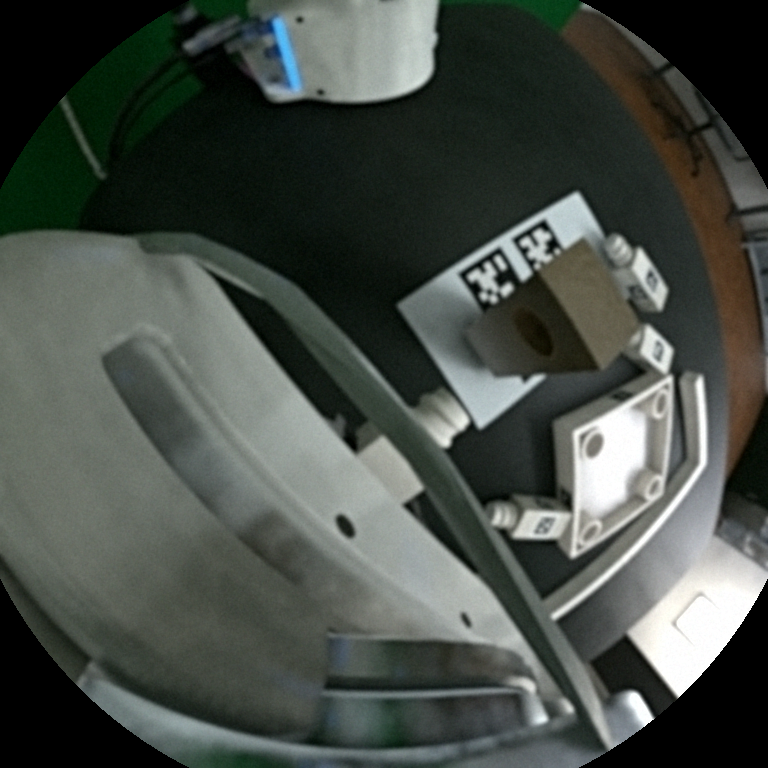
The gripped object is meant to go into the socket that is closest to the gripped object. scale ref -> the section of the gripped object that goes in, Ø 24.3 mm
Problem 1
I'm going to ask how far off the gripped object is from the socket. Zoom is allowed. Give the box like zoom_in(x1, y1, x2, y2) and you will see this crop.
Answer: zoom_in(260, 260, 560, 560)
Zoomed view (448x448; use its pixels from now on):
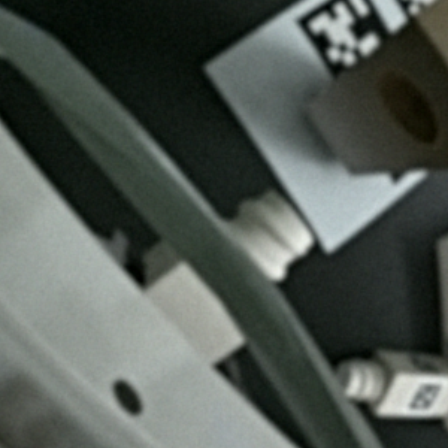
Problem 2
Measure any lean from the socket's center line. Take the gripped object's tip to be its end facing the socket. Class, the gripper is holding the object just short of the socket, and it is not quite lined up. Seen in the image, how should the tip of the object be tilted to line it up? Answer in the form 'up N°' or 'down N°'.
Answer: down 3°
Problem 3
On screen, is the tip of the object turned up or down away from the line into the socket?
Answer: up
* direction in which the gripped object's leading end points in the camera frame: [0.78, -0.62, -0.01]
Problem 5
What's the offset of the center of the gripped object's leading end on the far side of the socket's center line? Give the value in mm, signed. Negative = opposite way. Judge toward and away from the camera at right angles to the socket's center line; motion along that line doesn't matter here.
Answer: 7
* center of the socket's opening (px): (407, 108)
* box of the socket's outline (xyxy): [378, 70, 439, 145]
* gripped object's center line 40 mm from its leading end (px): (185, 299)
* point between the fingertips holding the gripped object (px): (157, 310)
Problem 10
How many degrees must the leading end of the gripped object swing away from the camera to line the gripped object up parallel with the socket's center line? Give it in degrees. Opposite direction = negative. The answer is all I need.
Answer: -1
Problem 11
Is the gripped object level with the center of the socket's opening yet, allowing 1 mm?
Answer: no
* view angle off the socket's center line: 63 deg
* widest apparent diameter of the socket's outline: 89 px
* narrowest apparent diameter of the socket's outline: 38 px
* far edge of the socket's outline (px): (394, 120)
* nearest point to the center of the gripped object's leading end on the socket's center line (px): (285, 202)
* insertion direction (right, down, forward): [0.81, -0.59, -0.04]
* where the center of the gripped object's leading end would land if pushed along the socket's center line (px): (408, 125)
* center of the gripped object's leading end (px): (291, 215)
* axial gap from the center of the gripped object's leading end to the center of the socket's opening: 48 mm
